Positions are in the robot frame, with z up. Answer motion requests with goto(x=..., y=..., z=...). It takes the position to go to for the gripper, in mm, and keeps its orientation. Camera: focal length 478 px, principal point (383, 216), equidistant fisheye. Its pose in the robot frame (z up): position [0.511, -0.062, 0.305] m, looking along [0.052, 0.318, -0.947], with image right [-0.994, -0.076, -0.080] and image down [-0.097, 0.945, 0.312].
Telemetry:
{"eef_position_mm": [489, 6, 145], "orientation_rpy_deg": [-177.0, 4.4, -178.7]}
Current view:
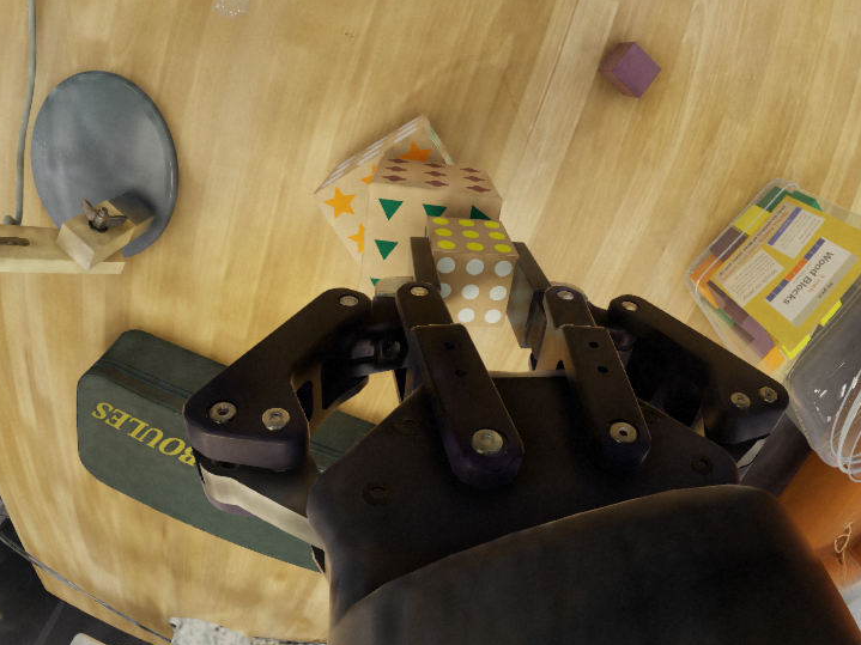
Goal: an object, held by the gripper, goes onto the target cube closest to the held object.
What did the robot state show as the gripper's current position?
[489, 6, 145]
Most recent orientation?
[-177.0, 4.4, -178.7]
